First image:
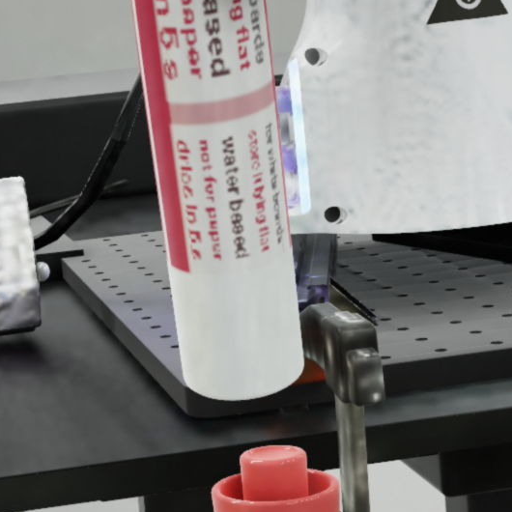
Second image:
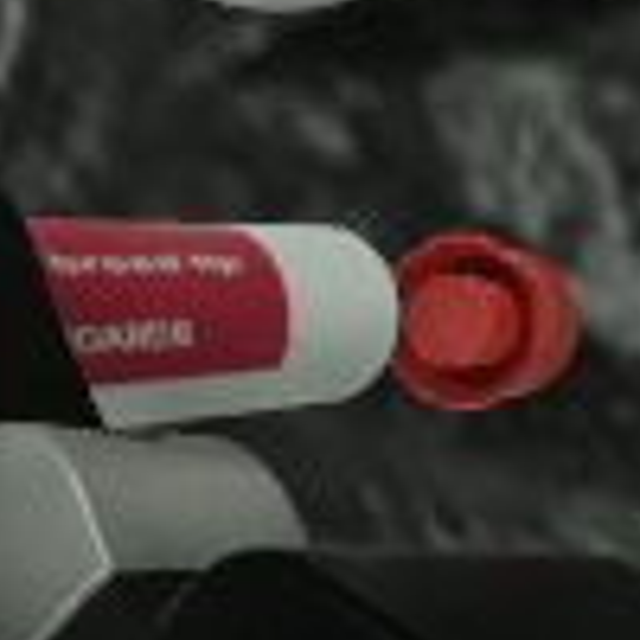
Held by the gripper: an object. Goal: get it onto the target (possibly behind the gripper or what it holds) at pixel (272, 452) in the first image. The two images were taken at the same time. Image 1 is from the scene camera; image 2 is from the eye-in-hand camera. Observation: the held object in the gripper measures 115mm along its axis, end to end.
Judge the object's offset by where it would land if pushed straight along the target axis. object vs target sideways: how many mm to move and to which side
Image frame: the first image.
3.2 mm, right
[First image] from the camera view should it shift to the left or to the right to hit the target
to the right
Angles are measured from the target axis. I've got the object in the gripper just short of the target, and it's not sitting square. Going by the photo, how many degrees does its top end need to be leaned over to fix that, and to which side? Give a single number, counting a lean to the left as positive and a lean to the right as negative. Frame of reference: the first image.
-2°
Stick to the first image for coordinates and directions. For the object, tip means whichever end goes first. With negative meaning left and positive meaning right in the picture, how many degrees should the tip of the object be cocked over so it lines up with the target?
-2°
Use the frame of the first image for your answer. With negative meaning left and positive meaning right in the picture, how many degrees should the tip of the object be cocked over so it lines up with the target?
-2°
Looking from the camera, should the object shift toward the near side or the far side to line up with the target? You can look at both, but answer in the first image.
Far side
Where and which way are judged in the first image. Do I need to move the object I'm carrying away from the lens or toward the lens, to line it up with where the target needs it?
I need to move it away from the lens.
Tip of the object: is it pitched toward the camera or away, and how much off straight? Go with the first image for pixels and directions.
Away, 14°
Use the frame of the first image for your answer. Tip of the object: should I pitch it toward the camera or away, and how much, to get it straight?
Toward, 14°
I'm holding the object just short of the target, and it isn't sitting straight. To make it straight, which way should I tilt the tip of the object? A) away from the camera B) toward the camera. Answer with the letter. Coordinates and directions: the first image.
B
